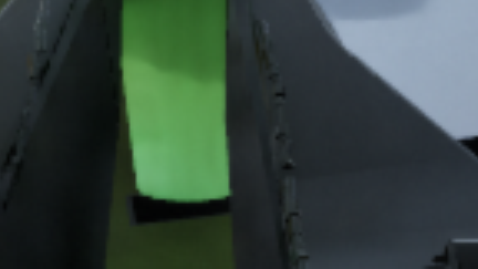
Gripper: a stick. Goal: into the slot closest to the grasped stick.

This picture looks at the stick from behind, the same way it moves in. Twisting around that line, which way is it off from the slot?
Clockwise.
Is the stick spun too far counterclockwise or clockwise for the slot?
Clockwise
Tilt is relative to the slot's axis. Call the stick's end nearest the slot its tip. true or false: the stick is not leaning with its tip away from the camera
false
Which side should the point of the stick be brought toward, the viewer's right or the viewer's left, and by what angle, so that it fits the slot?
The viewer's left, 7°
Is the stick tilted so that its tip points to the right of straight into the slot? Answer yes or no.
yes
